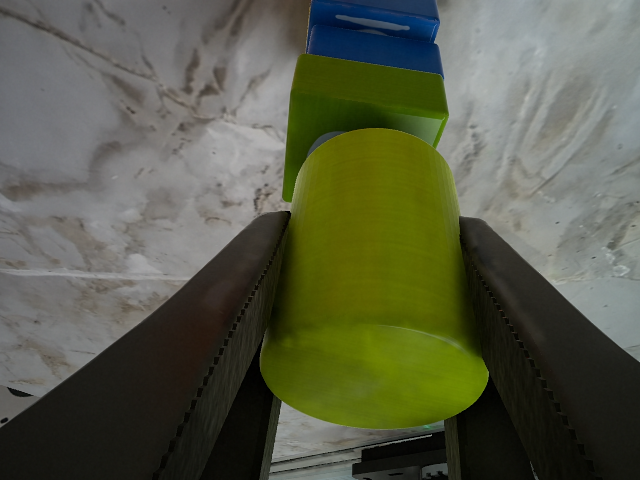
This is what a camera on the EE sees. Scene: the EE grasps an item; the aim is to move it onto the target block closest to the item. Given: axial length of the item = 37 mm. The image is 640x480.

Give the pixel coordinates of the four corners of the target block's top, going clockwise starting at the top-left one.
(289, 91), (451, 113), (409, 222), (282, 205)
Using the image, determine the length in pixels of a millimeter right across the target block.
5.1
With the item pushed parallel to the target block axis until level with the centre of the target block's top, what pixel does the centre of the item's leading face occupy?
(373, 158)
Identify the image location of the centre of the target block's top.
(356, 165)
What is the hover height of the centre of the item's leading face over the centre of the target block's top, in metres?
0.0098
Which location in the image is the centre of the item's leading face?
(373, 193)
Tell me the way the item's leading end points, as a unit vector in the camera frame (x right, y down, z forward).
[0.09, -0.71, 0.70]
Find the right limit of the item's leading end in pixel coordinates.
(453, 195)
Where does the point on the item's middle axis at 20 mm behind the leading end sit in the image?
(372, 278)
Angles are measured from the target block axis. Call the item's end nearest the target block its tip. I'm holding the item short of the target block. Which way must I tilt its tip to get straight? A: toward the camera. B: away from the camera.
A
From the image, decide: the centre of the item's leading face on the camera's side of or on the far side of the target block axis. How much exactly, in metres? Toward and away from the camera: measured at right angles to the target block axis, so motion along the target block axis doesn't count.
0.0017 m to the camera's side
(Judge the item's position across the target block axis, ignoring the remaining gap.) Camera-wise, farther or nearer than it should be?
Nearer
